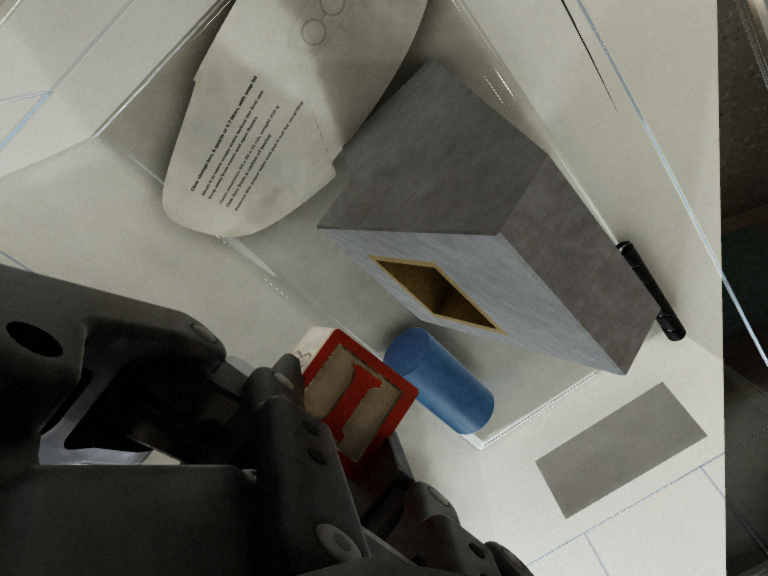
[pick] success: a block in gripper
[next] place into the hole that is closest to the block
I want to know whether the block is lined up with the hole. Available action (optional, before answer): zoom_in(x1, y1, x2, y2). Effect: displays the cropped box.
zoom_in(290, 220, 620, 550)
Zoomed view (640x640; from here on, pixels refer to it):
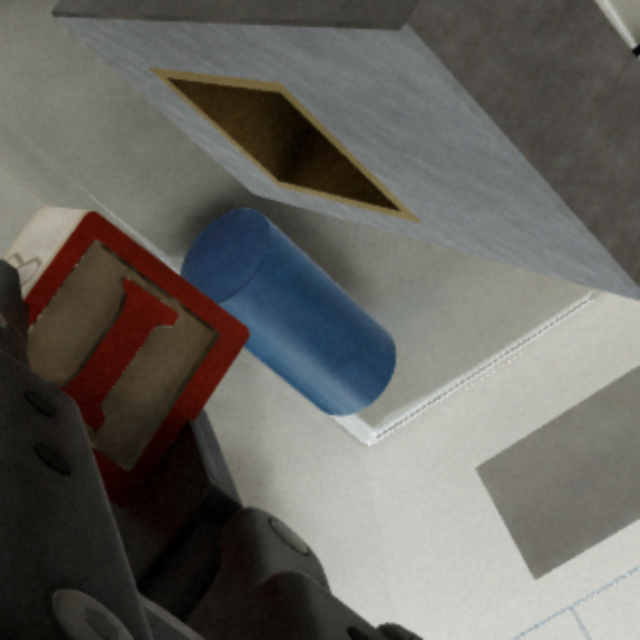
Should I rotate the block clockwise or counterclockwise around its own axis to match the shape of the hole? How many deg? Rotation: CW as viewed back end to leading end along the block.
15° clockwise
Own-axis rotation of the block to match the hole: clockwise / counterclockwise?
clockwise
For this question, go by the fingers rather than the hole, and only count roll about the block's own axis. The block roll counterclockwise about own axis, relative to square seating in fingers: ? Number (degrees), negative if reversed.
-5
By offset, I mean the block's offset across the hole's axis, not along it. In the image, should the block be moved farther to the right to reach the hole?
Yes
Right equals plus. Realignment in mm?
8 mm
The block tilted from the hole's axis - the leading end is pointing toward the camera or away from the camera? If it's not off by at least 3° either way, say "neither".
neither
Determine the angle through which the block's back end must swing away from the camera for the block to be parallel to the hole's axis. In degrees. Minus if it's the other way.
1
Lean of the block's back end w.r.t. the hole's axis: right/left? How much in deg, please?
1° left
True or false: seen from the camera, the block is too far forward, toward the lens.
True
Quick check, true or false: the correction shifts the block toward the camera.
False
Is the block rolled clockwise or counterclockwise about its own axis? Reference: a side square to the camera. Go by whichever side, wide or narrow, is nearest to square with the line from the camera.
clockwise
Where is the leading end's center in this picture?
(140, 262)
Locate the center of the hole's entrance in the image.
(279, 142)
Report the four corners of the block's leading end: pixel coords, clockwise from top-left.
(42, 202), (90, 206), (253, 331), (180, 307)
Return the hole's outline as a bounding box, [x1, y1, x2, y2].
[165, 77, 402, 212]
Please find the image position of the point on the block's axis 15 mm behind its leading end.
(82, 346)
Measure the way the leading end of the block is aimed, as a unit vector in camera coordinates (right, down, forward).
[0.56, -0.79, 0.24]
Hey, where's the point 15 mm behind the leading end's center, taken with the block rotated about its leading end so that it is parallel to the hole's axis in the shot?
(84, 347)
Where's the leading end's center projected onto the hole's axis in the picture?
(180, 295)
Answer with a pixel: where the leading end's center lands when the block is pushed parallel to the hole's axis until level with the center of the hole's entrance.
(245, 104)
